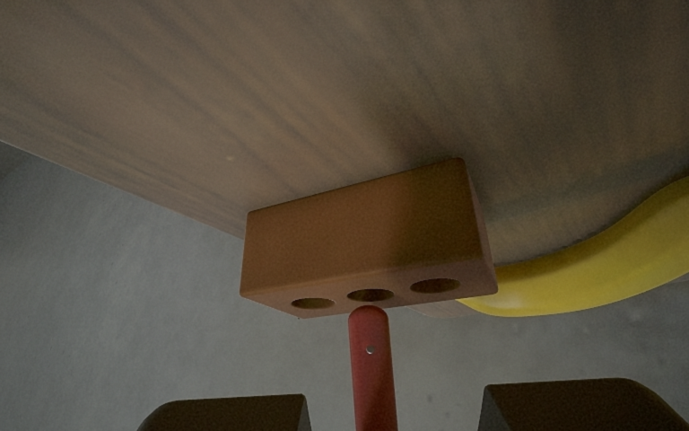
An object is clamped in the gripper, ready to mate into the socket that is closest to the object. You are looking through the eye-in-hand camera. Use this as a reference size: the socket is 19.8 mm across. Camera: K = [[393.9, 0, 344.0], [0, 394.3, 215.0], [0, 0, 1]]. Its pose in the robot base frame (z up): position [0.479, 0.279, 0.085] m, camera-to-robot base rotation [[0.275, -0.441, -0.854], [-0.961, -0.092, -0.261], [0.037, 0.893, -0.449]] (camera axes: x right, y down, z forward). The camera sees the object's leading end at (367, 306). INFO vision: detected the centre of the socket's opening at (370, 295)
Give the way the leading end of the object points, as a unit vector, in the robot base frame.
[-0.03, 0.01, -1.00]
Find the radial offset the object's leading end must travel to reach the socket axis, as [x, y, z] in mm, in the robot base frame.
[-0.9, -2.2, 0.0]
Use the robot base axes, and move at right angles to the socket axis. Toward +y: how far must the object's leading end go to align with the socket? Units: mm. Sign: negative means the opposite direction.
-2.2
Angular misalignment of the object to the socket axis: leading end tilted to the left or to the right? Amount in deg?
Left, 1 degree
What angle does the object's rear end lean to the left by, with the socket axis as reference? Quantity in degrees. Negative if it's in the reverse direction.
-1
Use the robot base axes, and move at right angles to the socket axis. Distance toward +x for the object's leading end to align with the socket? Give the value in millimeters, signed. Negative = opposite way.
-0.9
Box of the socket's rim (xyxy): [347, 288, 393, 301]
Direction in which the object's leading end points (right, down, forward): [-0.05, -0.88, 0.47]
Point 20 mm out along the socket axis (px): (373, 344)
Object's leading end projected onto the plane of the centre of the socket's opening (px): (366, 294)
